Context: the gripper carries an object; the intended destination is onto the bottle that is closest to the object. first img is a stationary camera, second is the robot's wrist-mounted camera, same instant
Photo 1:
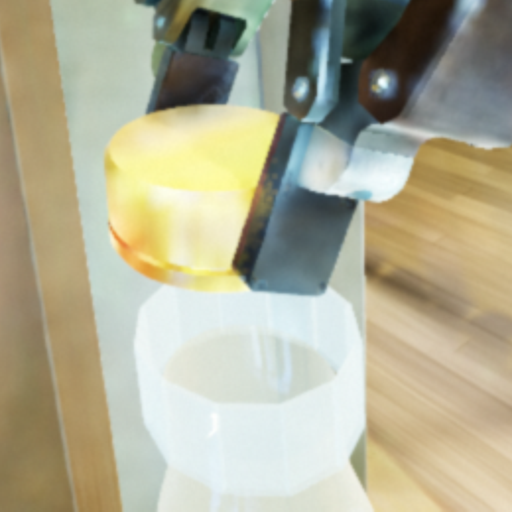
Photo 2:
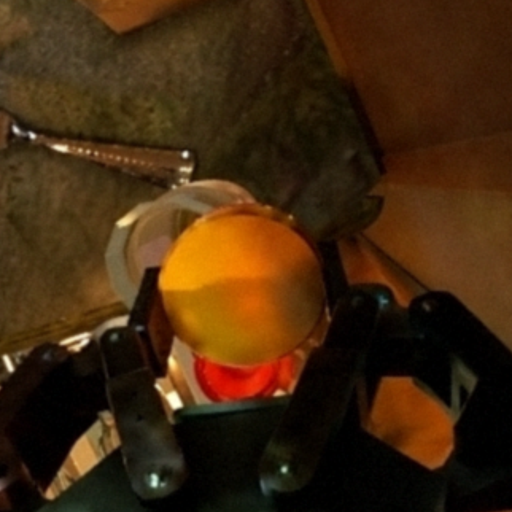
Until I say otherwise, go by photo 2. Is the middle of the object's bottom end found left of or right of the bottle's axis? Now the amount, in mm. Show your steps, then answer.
Leading end at (245, 277), bottle at (168, 263)
Gap along the axis ≈ 6.1 mm
Pushed straight on, it lands at (246, 274)
Its miss has a component of 78.4 px right
Scale that way ≈ 2.78 px/mm
Offset = 78.4 / 2.78 = 28.2 mm
Answer: right, 28.2 mm

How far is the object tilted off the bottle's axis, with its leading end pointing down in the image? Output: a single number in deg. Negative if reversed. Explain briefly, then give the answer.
Leading end at (245, 277)
20 mm back along its center line: (241, 290)
If it were straight, that would be at (241, 288)
The difference has a component of 2.3 px down in the image
At about 3.07 px/mm, that's 2.3 / 3.07 = 0.7 mm
Its back end leans asin(0.7 / 20) = 2° that way, so its leading end points up in the image
Answer: -2

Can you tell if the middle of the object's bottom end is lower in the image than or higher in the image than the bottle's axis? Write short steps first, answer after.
Leading end at (245, 277), bottle at (168, 263)
Gap along the axis ≈ 6.1 mm
Pushed straight on, it lands at (246, 274)
Its miss has a component of 9.0 px down in the image
Scale that way ≈ 2.71 px/mm
Offset = 9.0 / 2.71 = 3.3 mm
Answer: lower
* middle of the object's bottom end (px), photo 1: (214, 229)
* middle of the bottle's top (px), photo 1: (243, 323)
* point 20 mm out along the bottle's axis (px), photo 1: (237, 242)
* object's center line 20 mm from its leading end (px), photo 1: (210, 156)
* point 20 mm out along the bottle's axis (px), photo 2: (156, 272)
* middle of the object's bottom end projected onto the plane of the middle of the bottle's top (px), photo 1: (215, 250)
